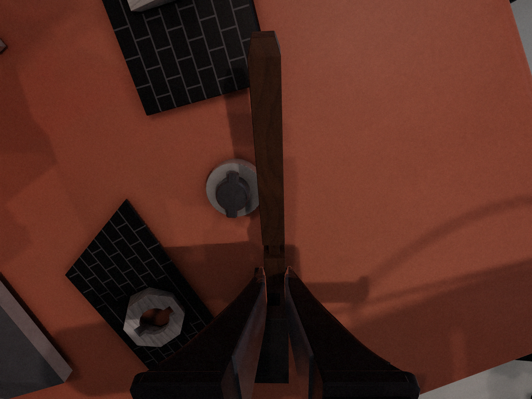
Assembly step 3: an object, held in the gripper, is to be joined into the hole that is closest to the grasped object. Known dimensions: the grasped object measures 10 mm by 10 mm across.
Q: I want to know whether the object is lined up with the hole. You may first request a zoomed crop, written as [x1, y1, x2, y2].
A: [170, 180, 330, 340]
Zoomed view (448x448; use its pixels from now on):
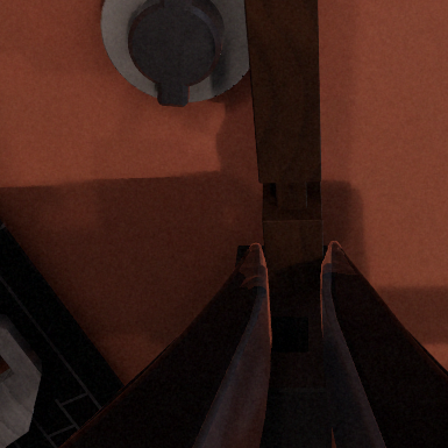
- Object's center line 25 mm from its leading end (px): [290, 176]
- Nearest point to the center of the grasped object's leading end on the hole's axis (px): [278, 242]
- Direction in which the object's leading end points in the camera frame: [0.05, 0.77, 0.64]
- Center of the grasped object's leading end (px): [295, 270]
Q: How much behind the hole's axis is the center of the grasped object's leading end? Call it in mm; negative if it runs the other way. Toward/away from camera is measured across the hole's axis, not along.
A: -9
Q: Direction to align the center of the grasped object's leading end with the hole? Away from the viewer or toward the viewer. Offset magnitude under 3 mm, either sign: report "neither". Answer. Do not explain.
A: Away
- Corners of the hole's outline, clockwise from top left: [255, 316], [308, 316], [308, 352], [252, 351]
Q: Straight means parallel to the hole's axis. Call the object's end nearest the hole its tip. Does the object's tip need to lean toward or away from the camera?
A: It needs to lean toward the camera.
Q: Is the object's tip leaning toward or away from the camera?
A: It's leaning away from the camera.
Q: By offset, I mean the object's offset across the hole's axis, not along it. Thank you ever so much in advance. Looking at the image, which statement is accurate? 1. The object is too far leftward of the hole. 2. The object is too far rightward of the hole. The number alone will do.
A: 2
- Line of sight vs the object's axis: 37 deg
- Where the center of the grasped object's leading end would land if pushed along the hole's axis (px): [297, 365]
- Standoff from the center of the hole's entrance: 22 mm
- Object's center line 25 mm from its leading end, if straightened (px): [292, 148]
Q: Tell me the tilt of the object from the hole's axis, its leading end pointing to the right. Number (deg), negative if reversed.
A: 1
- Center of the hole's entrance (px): [281, 333]
